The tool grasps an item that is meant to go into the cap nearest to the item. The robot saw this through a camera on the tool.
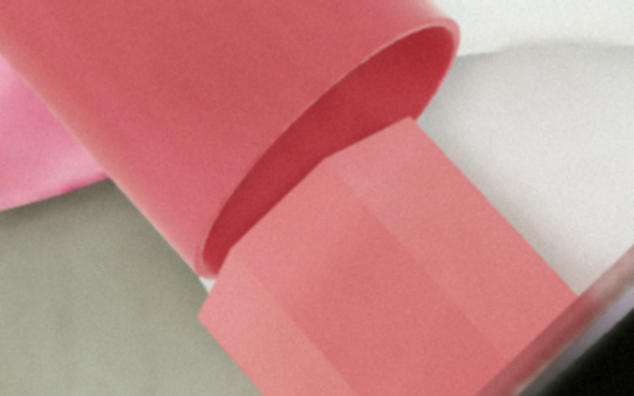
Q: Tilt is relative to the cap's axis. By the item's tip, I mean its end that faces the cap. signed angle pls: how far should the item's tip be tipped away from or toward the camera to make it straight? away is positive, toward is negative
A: -3°
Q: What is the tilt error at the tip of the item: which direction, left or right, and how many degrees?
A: Right, 2°
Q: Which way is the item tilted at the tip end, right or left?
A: Right
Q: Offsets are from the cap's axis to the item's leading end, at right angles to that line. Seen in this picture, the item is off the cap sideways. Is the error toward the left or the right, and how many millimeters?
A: Toward the left, 5.6 mm
